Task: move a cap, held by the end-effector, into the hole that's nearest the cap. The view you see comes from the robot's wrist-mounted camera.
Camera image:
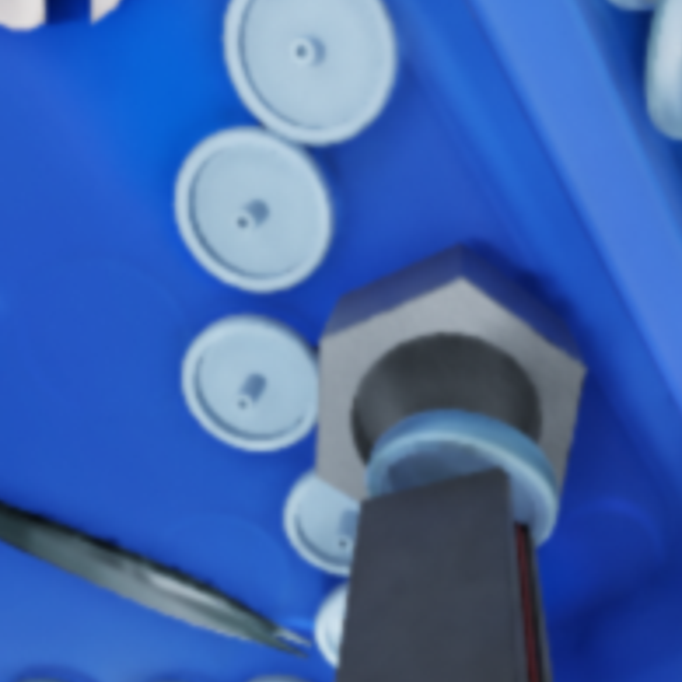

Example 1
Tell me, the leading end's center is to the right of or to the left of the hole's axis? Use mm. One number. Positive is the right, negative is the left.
3.5
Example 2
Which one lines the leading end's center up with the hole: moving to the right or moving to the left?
left
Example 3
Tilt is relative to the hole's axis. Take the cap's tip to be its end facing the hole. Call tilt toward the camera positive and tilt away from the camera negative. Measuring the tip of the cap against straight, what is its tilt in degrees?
+21°
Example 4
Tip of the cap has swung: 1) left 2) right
2
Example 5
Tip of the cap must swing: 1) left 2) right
1
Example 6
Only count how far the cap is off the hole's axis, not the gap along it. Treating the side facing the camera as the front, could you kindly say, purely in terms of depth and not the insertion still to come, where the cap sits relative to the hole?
In front of it
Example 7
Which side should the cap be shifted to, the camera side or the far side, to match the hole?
The far side, 1.5 mm.
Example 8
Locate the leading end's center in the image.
(466, 475)
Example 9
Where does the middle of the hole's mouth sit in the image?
(446, 425)
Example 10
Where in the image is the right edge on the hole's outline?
(542, 423)
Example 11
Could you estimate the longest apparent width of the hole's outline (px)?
191 px
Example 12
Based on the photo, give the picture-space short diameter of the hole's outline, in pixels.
174 px
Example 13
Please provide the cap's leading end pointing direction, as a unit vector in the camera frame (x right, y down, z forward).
[0.22, -0.74, 0.64]
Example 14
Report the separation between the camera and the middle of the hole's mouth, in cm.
15.3 cm
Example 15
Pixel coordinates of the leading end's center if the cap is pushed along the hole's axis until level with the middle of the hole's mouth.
(464, 417)
